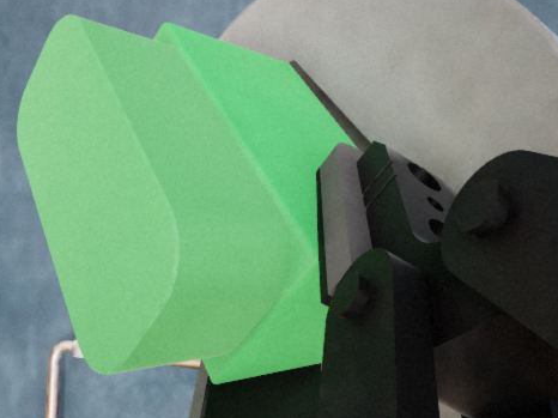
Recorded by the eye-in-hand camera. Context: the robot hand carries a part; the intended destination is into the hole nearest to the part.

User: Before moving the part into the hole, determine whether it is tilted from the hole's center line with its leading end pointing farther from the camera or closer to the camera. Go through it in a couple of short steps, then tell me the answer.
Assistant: Leading end at (317, 197)
50 mm back along its center line: (114, 173)
If it were straight, that would be at (134, 206)
The difference has a component of 22.0 px farther from the camera
At about 3.93 px/mm, that's 22.0 / 3.93 = 5.6 mm
Its rear end leans asin(5.6 / 50) = 6° that way, so its leading end points closer to the camera
Final answer: closer
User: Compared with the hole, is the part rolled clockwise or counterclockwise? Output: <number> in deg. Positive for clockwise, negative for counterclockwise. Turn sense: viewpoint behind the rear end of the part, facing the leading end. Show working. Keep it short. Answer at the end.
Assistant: Across its leading end, its midline runs from (280, 243) to (358, 145)
Matched to the hole, that would run from (279, 243) to (359, 146)
So it's rolled about 1° counterclockwise
Final answer: -1
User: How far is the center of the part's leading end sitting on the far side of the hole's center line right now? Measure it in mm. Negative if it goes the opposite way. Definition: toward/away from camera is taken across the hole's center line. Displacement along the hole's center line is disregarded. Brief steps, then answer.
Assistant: Leading end at (317, 197), hole at (331, 206)
Gap along the axis ≈ 6.1 mm
Pushed straight in, it lands at (332, 196)
Its miss has a component of 1.4 px closer to the camera
Scale that way ≈ 3.57 px/mm
Offset = 1.4 / 3.57 = 0.4 mm
Final answer: -0.4
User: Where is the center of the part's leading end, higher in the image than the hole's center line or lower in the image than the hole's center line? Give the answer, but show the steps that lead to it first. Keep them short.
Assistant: Leading end at (317, 197), hole at (331, 206)
Gap along the axis ≈ 6.1 mm
Pushed straight in, it lands at (332, 196)
Its miss has a component of 9.7 px up in the image
Scale that way ≈ 4.26 px/mm
Offset = 9.7 / 4.26 = 2.3 mm
Final answer: higher
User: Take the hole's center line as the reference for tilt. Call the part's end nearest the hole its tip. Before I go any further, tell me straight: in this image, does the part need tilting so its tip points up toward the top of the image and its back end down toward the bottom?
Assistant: Yes
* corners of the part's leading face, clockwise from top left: (290, 62), (450, 258), (350, 359), (226, 155)
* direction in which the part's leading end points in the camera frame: [0.68, 0.12, 0.72]
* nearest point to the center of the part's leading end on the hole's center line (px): (316, 207)
